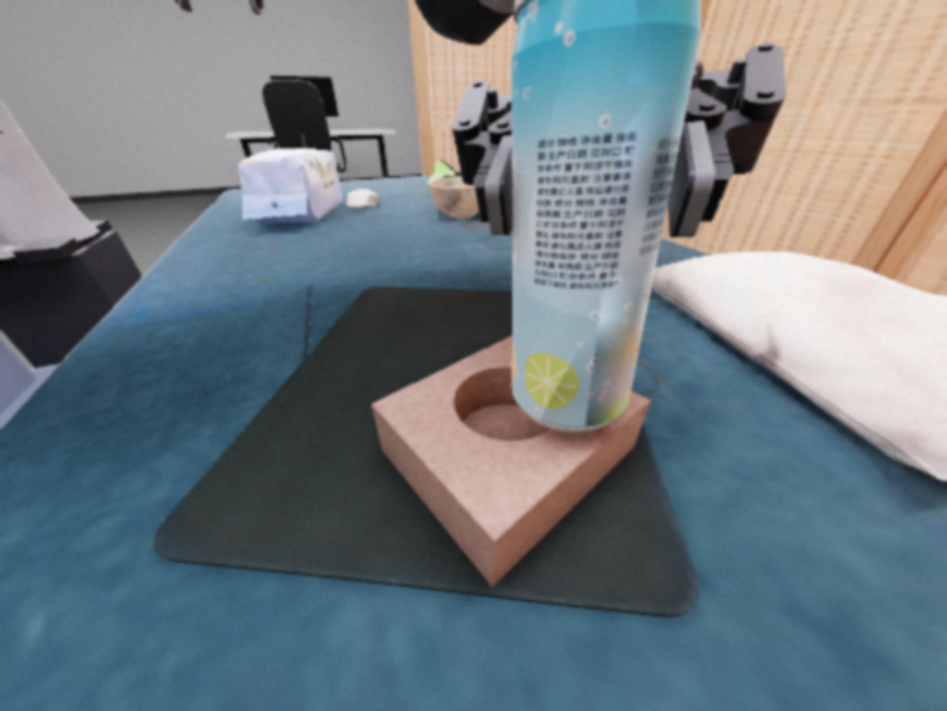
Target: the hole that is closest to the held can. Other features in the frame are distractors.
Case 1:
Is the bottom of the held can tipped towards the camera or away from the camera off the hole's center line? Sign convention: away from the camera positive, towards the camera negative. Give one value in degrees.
-4.2
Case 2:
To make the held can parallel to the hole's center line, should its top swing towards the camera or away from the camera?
Towards
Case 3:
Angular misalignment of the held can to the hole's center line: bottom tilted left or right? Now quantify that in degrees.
4.3 degrees right
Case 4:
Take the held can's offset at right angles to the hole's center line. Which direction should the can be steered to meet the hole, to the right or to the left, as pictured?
It should be steered to the left.
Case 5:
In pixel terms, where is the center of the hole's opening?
(508, 399)
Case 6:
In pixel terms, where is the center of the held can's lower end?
(567, 400)
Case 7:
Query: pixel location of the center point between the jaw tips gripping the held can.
(586, 209)
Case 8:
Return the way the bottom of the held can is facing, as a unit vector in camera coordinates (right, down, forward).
[0.06, 0.87, 0.49]
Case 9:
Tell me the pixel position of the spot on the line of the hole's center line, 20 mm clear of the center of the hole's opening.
(510, 368)
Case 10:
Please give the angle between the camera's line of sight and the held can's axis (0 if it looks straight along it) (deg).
53.5
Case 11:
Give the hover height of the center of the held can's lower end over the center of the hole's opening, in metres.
0.0044
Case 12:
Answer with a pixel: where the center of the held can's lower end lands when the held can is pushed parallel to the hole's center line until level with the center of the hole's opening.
(566, 406)
